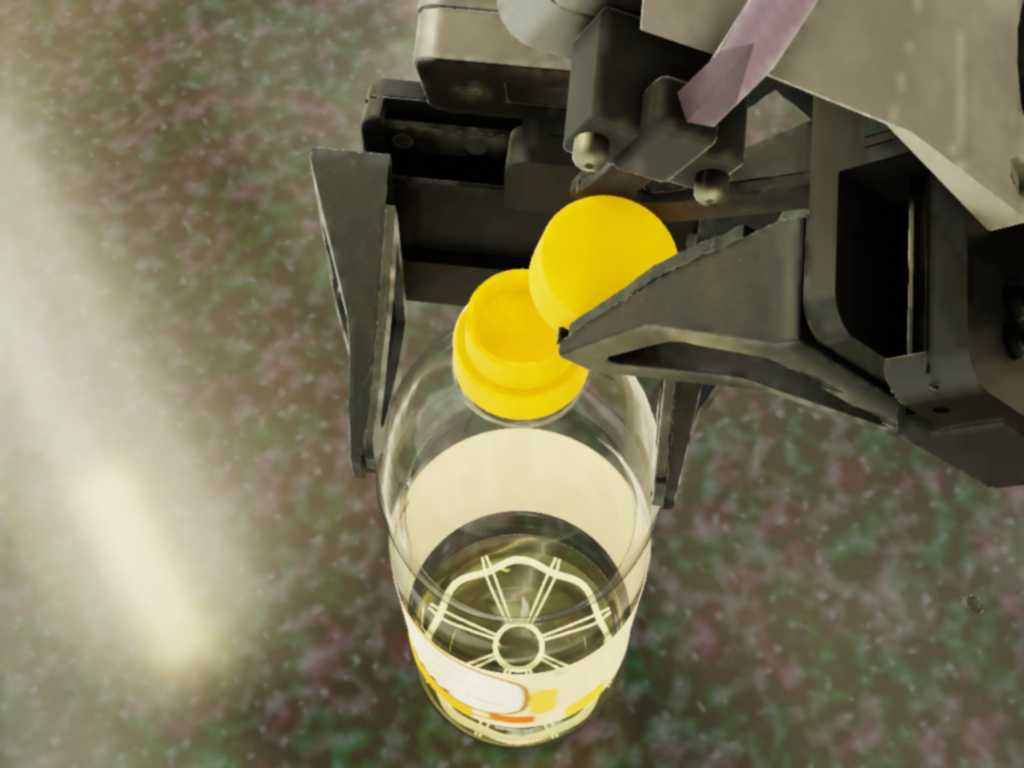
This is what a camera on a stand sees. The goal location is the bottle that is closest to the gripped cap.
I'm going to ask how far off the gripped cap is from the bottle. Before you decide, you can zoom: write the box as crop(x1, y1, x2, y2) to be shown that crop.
crop(360, 30, 760, 430)
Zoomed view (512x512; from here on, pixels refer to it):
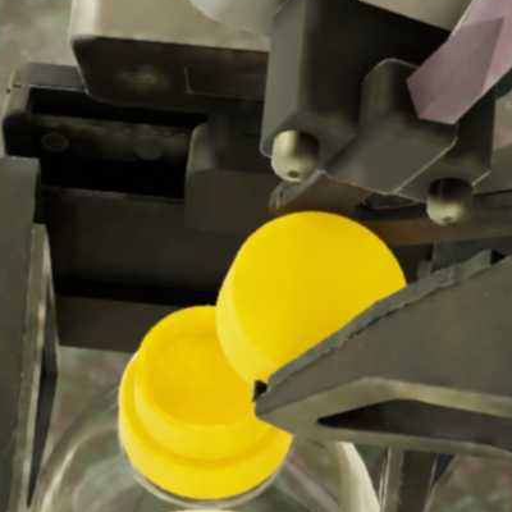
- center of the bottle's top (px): (207, 367)
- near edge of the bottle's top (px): (203, 432)
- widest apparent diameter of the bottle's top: 146 px
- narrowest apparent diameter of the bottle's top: 128 px
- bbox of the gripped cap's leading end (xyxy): [215, 241, 391, 407]
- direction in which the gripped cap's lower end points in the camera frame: [-0.16, 0.31, 0.94]
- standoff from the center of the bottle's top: 21 mm
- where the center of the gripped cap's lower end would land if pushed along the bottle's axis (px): (298, 383)
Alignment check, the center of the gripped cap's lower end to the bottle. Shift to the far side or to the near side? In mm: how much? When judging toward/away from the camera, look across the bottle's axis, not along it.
far side, 2 mm
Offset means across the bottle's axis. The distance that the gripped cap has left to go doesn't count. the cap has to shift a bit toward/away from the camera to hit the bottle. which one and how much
away, 2 mm
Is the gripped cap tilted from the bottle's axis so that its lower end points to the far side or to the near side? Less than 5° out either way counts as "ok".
far side
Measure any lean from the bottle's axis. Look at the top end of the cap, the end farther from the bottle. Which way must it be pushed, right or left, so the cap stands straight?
Left
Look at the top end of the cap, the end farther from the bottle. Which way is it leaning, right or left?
Right
